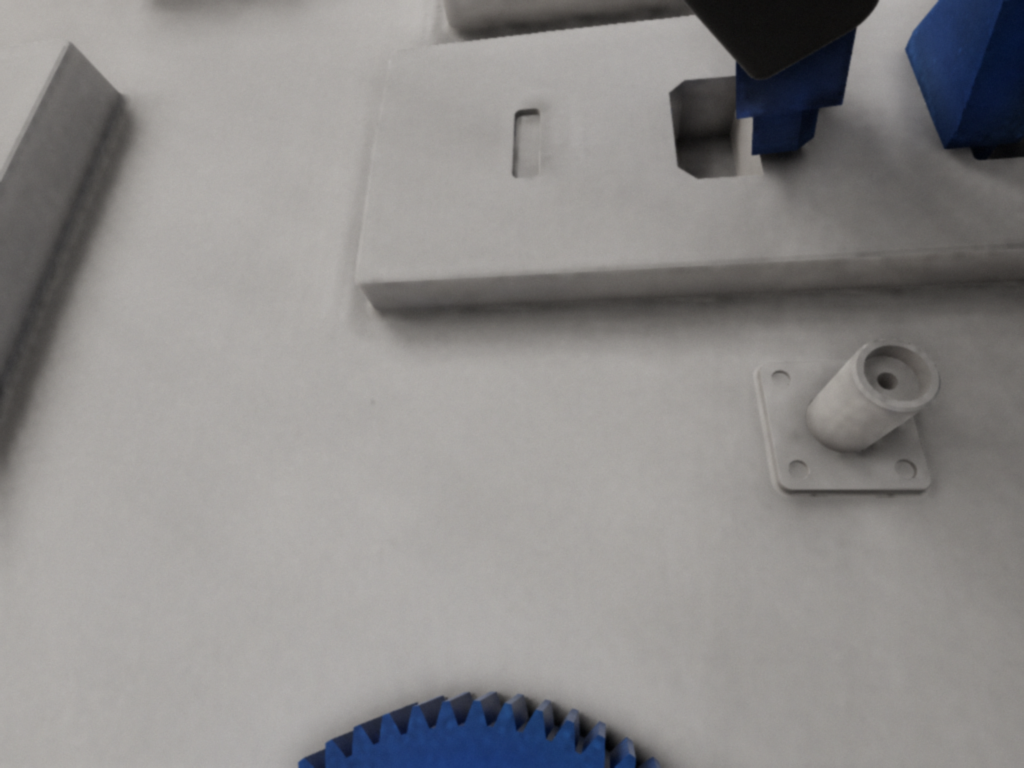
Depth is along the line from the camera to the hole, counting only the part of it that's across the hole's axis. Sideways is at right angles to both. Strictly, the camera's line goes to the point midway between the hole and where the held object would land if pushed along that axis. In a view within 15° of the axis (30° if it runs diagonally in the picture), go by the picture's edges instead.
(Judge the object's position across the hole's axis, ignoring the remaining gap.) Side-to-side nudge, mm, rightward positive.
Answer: -9 mm

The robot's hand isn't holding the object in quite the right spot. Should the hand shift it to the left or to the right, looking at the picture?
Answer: It should shift it to the left.

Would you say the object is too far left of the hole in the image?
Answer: No

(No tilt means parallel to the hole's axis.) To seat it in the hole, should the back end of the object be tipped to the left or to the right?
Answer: right

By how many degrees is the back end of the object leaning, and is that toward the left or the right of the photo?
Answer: 11.6°, toward the left.

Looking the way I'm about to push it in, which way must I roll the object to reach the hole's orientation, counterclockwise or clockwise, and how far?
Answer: Counterclockwise, 9.8°.

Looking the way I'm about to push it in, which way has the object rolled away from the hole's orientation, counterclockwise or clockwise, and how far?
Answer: Clockwise, 9.8°.
